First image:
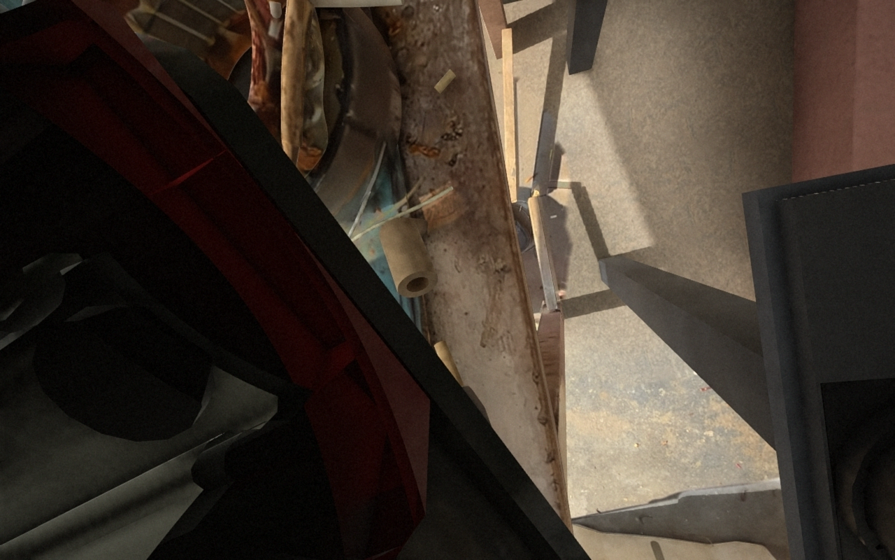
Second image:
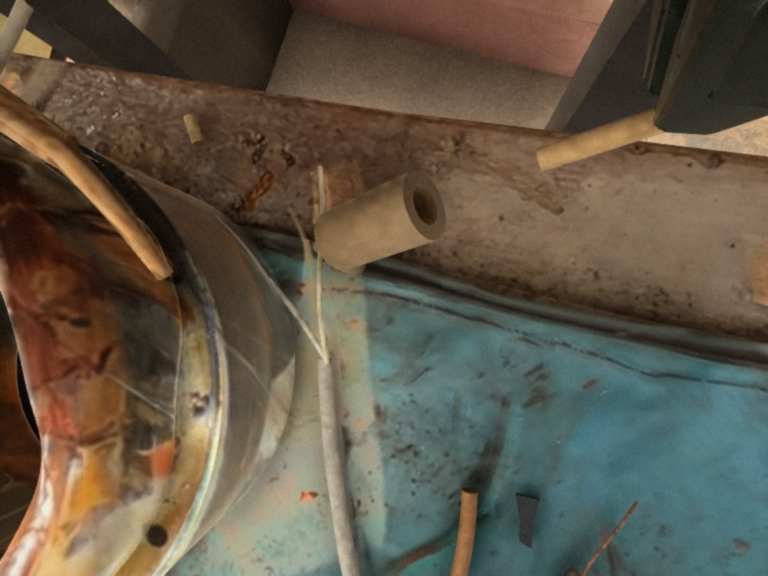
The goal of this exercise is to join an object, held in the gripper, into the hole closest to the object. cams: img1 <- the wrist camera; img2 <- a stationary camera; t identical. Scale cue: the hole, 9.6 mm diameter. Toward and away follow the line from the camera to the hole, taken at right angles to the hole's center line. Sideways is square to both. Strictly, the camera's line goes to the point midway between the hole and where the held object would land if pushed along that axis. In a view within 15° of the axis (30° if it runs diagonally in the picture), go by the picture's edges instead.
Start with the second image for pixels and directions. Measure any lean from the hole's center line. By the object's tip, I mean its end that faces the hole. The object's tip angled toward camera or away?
toward
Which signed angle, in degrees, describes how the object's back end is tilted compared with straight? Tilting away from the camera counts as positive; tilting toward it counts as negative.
+7°
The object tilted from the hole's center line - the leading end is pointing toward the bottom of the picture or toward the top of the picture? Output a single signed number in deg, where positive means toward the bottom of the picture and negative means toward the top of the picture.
-4
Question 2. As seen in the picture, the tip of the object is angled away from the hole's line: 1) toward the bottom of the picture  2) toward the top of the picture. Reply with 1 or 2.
2
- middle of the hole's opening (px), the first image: (417, 284)
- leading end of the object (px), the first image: (440, 343)
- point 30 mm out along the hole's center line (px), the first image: (442, 349)
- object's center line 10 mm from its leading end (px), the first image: (450, 369)
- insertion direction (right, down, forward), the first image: [-0.33, -0.77, 0.54]
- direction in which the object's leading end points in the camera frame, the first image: [-0.37, -0.82, 0.43]
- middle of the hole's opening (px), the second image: (425, 205)
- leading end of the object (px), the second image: (539, 159)
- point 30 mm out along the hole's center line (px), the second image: (552, 154)
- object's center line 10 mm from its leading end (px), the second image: (595, 141)
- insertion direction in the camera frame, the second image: [-0.75, 0.20, 0.63]
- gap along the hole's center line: 27 mm
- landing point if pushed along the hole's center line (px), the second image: (425, 205)
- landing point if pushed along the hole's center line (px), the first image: (418, 284)
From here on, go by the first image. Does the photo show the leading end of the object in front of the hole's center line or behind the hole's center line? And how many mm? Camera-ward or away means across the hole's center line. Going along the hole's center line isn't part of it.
0 mm
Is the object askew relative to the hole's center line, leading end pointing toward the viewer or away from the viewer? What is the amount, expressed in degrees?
7° toward
